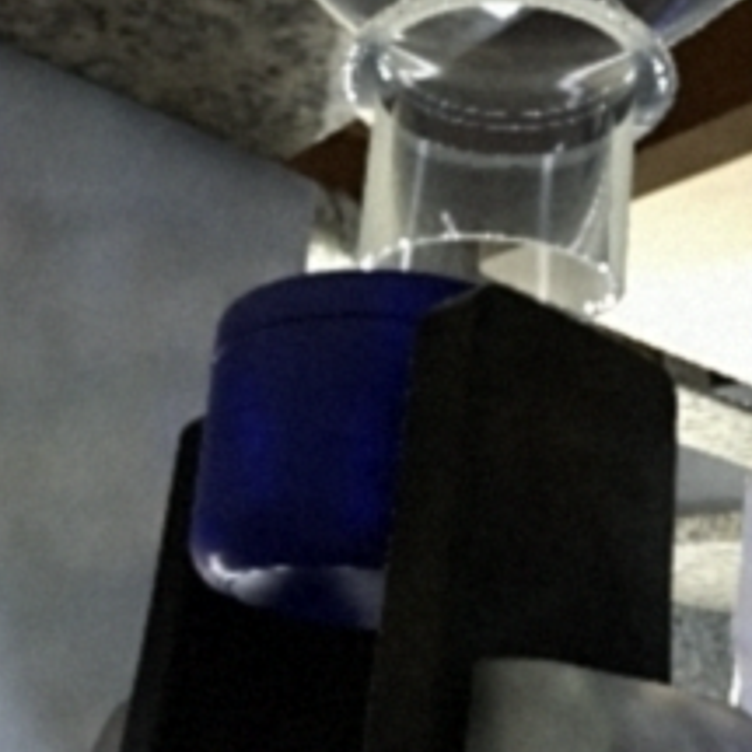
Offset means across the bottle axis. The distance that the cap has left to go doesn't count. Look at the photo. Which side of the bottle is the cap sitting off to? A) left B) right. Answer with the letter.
A
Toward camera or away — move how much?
6.3 mm away from the camera.
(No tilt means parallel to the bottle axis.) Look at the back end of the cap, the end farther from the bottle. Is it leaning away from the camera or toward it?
Toward it
